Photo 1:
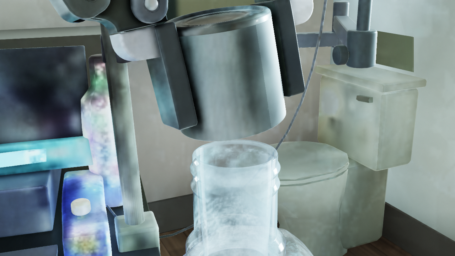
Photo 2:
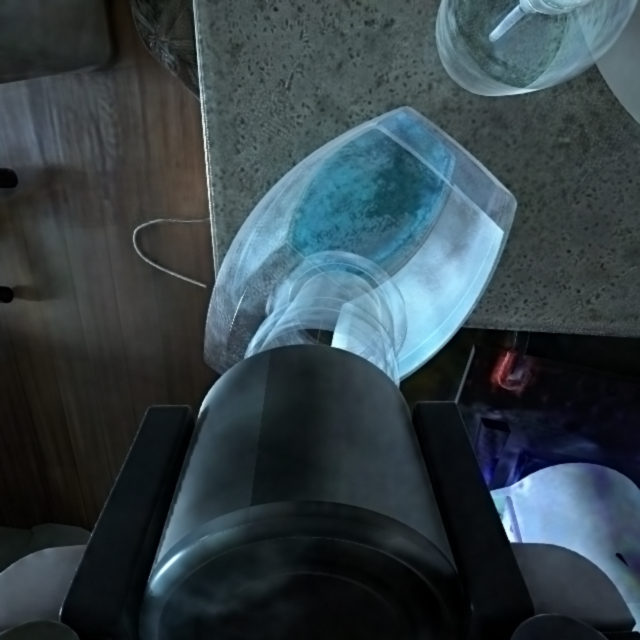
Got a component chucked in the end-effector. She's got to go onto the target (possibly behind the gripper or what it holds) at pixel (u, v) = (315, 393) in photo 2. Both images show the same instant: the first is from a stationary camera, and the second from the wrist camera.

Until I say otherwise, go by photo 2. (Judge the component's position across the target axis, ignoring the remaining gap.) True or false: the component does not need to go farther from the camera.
True
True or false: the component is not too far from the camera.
False
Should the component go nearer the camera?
Yes
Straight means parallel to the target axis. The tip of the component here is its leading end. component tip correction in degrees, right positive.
9
